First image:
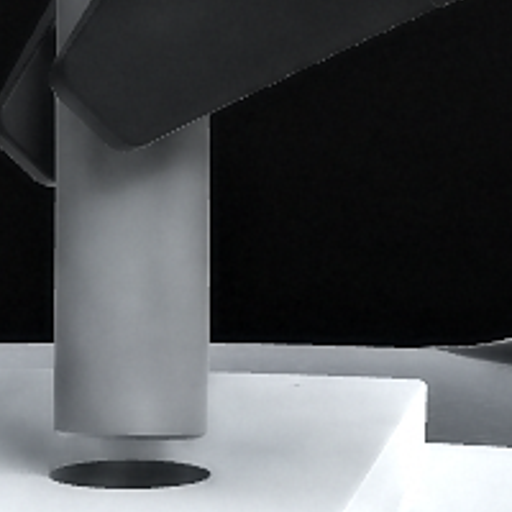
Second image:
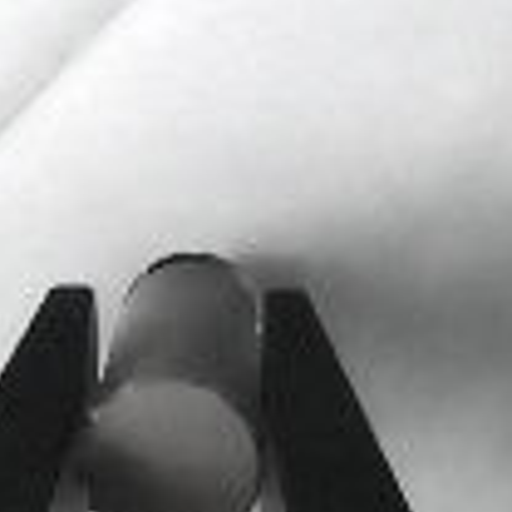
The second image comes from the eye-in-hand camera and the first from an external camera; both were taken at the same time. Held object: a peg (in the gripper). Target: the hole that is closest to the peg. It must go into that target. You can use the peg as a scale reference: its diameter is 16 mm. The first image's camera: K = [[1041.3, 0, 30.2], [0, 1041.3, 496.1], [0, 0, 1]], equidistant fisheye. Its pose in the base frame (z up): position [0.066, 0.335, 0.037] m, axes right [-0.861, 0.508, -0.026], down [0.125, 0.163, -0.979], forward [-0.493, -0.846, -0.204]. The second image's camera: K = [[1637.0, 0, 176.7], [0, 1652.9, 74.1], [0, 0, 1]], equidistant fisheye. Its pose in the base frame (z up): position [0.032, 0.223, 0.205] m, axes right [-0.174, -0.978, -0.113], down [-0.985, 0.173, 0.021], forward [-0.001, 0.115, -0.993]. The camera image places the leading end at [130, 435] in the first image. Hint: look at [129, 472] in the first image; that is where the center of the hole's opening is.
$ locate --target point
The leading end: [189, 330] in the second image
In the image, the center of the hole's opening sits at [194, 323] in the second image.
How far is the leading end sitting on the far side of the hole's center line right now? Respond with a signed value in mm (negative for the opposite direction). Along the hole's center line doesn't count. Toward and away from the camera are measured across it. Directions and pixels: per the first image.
-0.1
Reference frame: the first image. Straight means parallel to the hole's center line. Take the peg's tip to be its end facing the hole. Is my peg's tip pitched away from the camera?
No.
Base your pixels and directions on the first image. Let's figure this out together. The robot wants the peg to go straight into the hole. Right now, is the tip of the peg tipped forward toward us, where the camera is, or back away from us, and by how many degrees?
Forward toward us, 5 degrees.
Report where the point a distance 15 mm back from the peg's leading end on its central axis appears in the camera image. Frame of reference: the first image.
[132, 291]
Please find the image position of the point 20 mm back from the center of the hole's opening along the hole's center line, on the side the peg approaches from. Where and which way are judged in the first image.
[126, 280]
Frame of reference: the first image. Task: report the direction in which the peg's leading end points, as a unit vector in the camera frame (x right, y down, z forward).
[-0.01, 0.99, 0.12]
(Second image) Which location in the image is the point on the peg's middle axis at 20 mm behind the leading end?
[182, 376]
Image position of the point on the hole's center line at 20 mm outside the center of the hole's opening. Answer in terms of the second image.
[174, 356]
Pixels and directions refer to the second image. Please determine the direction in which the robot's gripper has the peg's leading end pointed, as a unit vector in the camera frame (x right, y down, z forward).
[0.04, -0.08, 1.00]
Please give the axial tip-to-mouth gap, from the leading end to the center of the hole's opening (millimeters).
3.9
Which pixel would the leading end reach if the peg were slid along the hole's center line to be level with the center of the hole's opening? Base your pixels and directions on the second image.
[192, 324]
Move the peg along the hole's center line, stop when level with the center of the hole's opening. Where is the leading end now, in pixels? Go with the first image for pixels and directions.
[130, 472]
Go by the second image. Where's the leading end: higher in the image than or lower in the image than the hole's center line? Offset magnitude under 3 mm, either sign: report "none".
none
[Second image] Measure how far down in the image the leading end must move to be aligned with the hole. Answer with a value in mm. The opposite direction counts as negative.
-0.1
